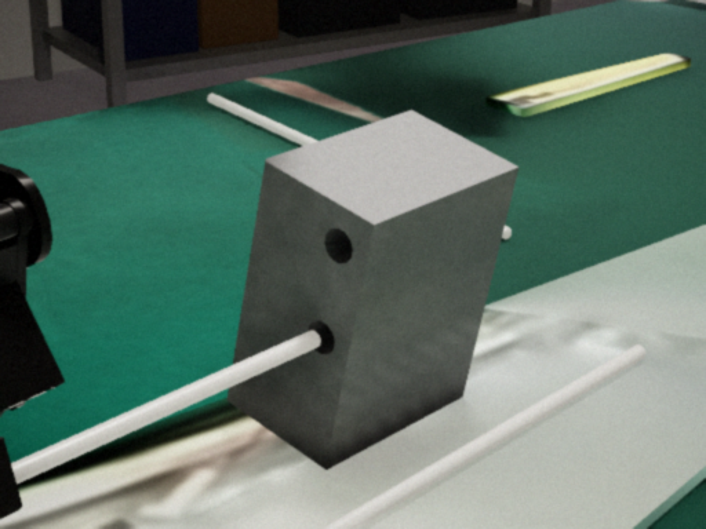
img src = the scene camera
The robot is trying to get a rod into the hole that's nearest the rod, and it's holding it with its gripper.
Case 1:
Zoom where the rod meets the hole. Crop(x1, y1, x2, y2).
crop(220, 250, 360, 390)
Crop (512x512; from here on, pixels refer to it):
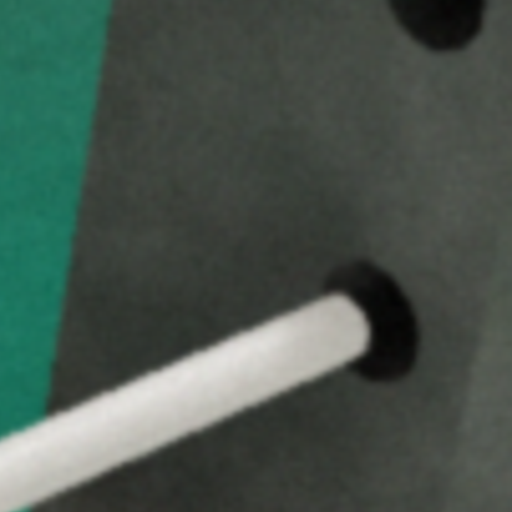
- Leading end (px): x=351, y=323
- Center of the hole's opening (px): x=369, y=321
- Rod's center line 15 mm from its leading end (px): x=194, y=393
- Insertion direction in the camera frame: [0.66, -0.28, 0.70]
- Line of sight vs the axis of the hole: 48°
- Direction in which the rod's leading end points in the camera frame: [0.70, -0.29, 0.65]
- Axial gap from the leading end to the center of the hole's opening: 1.6 mm
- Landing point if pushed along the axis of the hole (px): x=367, y=316
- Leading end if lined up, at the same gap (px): x=353, y=328
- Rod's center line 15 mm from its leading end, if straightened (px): x=202, y=390

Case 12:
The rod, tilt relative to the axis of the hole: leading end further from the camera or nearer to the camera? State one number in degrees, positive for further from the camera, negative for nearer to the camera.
-3

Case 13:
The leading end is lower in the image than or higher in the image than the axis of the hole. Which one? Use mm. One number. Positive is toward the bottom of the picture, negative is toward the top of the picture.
-0.4
